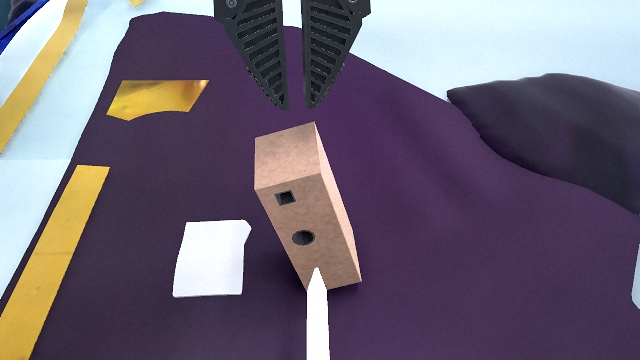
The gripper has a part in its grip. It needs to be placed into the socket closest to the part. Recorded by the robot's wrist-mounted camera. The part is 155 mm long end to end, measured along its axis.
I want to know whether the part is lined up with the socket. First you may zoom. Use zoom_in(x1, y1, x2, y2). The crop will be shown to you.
zoom_in(220, 180, 390, 350)
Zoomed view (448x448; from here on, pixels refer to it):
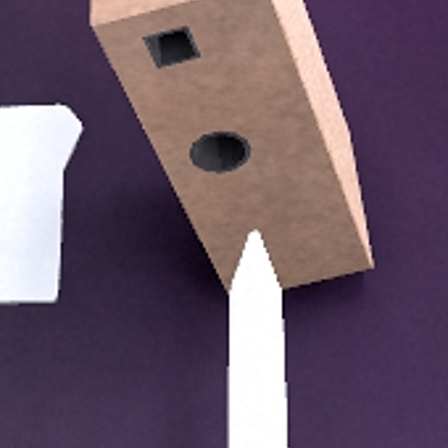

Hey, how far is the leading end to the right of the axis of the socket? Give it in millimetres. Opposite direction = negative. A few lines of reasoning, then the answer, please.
Leading end at (254, 233), socket at (220, 152)
Gap along the axis ≈ 25.0 mm
Pushed straight in, it lands at (243, 128)
Its miss has a component of 25.4 px right
Scale that way ≈ 5.24 px/mm
Offset = 25.4 / 5.24 = 4.8 mm
Final answer: 4.8

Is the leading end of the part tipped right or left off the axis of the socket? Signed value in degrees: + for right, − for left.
3

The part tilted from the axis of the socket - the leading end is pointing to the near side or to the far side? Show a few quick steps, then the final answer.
If it were straight, the part would be seen about 52° from end-on
It's seen about 40° from end-on
Its rear end leans 52 - 40 = 12° to the near side, so its leading end points to the far side
Final answer: Far side

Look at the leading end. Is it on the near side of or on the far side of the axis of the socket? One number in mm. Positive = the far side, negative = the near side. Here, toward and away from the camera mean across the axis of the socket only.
-6.2

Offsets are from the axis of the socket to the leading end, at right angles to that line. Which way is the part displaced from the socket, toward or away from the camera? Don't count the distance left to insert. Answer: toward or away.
toward
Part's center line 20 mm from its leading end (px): (255, 313)
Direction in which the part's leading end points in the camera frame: [-0.02, -0.50, 0.87]
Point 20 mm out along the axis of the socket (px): (227, 235)
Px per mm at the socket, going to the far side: 3.5
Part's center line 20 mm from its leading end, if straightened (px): (264, 329)
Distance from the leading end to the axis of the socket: 7.8 mm
